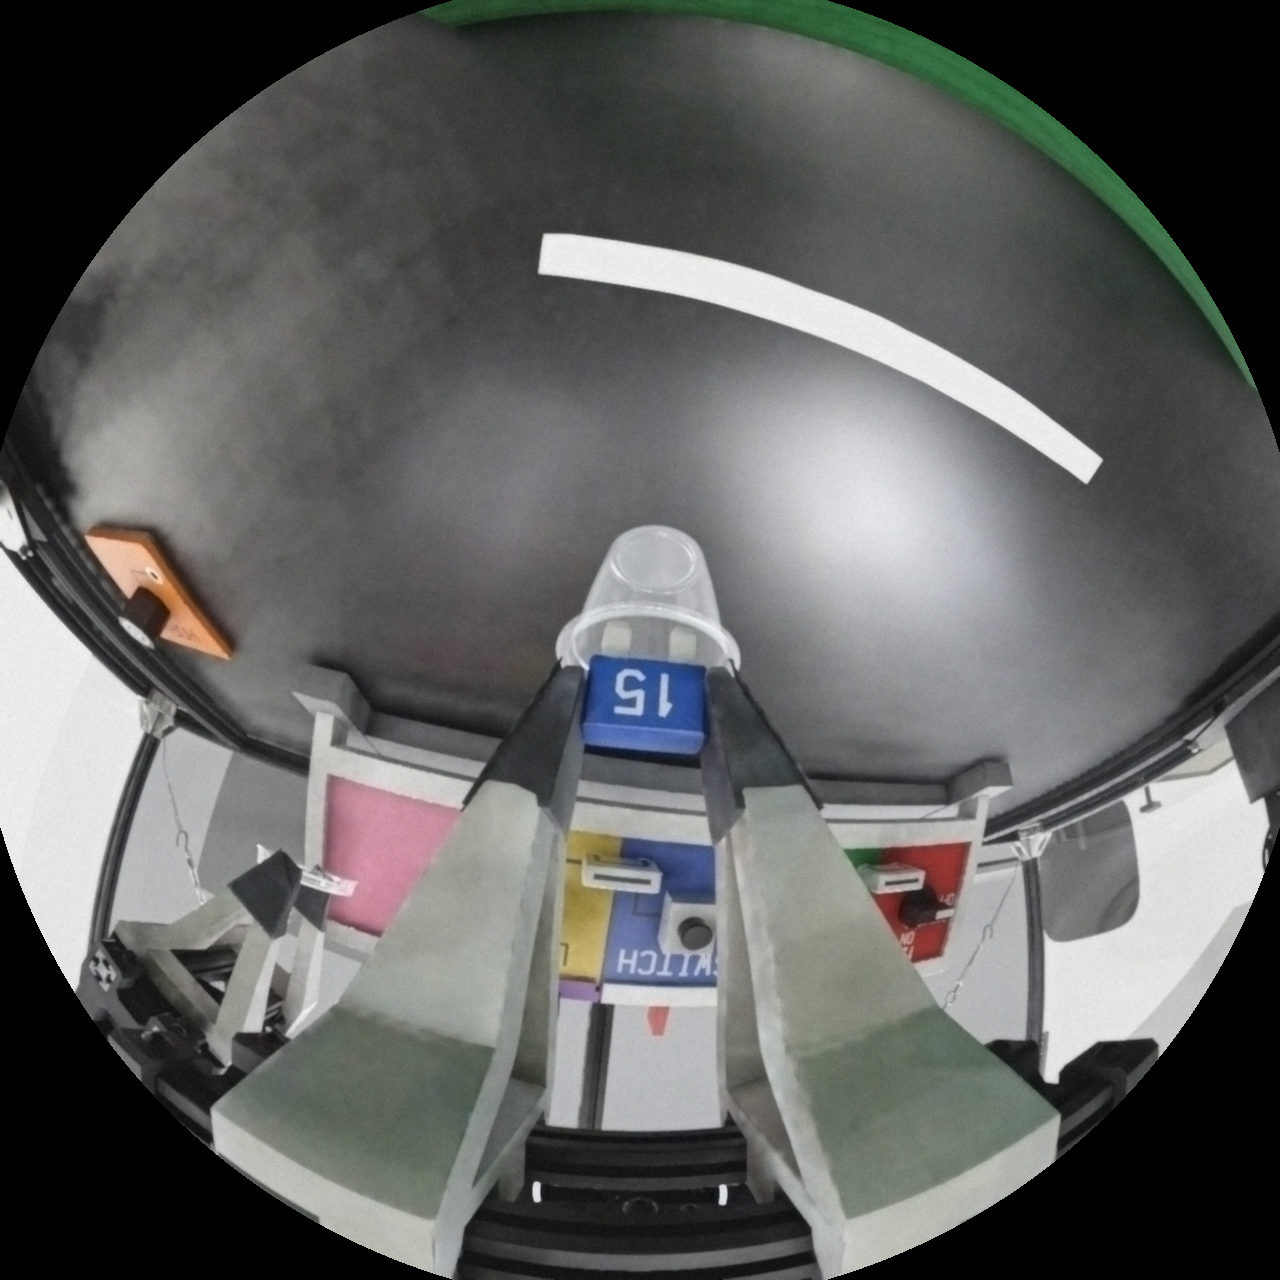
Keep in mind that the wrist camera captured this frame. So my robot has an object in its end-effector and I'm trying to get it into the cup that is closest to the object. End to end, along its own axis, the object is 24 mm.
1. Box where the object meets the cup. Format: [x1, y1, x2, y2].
[450, 320, 980, 850]
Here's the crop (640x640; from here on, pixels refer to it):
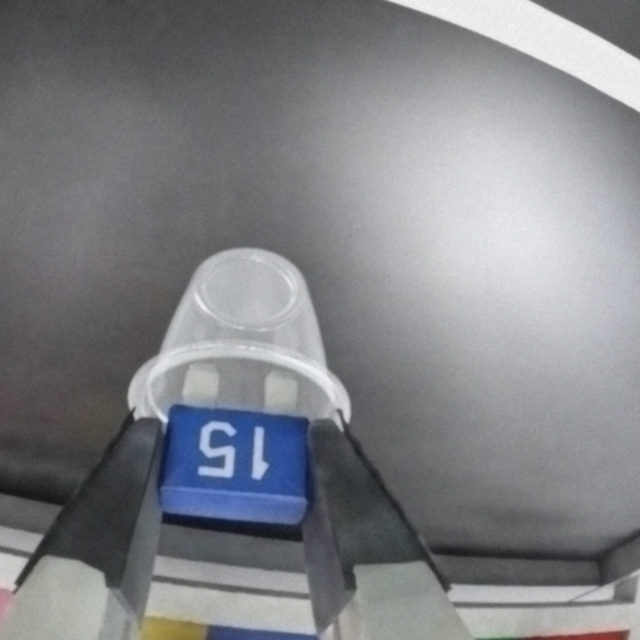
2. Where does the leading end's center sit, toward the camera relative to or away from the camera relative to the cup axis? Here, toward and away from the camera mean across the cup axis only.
toward
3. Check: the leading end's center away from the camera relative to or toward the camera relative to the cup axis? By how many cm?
2.3 cm toward
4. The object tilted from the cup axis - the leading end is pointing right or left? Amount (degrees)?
0 degrees
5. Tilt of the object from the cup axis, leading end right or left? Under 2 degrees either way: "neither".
neither
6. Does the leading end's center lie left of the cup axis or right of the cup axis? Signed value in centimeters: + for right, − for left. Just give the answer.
0.0
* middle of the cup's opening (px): (238, 418)
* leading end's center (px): (243, 367)
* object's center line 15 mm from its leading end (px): (236, 451)
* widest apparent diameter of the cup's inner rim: 191 px
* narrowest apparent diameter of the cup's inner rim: 103 px
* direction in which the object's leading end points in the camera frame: [0.08, -0.81, 0.58]
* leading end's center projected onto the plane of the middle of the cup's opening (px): (245, 341)
